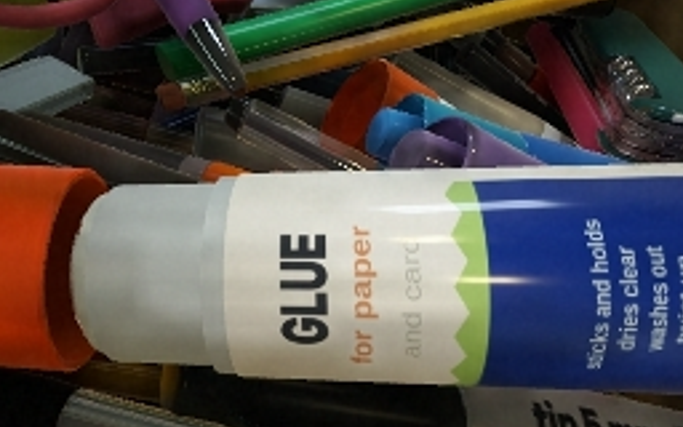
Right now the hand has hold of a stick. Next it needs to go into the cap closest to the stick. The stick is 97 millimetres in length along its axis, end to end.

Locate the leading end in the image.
[107, 271]
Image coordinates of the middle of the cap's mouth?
[87, 267]
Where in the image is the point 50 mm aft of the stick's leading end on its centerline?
[481, 264]
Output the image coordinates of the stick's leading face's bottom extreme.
[104, 353]
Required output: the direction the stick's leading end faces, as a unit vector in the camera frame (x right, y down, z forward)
[-0.98, 0.04, 0.19]
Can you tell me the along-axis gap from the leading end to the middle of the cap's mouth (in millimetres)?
2.4 mm
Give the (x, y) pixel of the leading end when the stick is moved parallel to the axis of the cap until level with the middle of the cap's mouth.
[90, 271]
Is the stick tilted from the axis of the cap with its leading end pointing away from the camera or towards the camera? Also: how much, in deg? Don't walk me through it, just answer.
Away, 7°
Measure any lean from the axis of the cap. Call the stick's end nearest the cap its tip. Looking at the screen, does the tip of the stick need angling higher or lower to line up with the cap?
Higher
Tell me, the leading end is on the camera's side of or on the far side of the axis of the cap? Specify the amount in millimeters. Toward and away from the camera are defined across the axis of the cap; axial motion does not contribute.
Far side, 1.4 mm
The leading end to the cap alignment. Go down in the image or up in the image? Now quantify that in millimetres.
Up, 0.5 mm
